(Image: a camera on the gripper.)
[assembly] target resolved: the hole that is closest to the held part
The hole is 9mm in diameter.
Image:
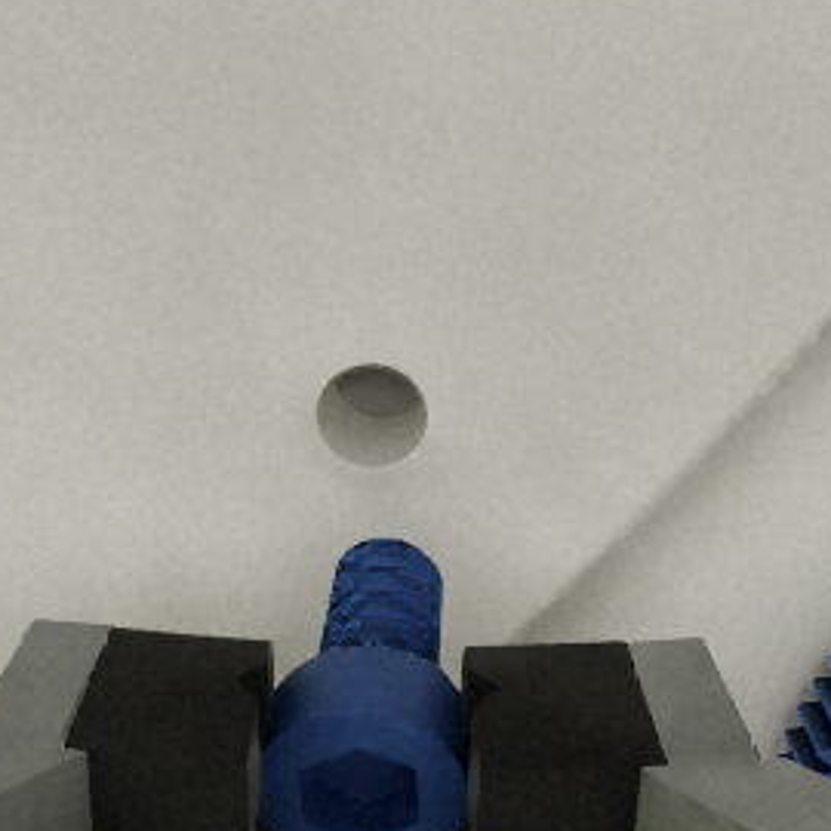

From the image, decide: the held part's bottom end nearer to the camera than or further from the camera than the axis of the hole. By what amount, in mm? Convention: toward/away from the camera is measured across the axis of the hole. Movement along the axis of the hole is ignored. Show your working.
Leading end at (388, 582), hole at (371, 416)
Gap along the axis ≈ 14.1 mm
Pushed straight in, it lands at (398, 515)
Its miss has a component of 92.7 px further from the camera
Scale that way ≈ 10.97 px/mm
Offset = 92.7 / 10.97 = 8.5 mm
=> further, 8.5 mm
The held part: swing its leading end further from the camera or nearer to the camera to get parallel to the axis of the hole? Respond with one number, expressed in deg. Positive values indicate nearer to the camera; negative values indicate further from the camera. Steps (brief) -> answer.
If it were straight, the held part would be seen about 25° from end-on
It's seen about 28° from end-on
Its rear end leans 28 - 25 = 3° further from the camera, so its leading end points nearer to the camera
=> -3
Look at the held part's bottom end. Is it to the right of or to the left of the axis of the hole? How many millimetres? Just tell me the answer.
right, 3.6 mm
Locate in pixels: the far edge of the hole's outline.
(363, 466)
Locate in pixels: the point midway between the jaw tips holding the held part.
(366, 724)
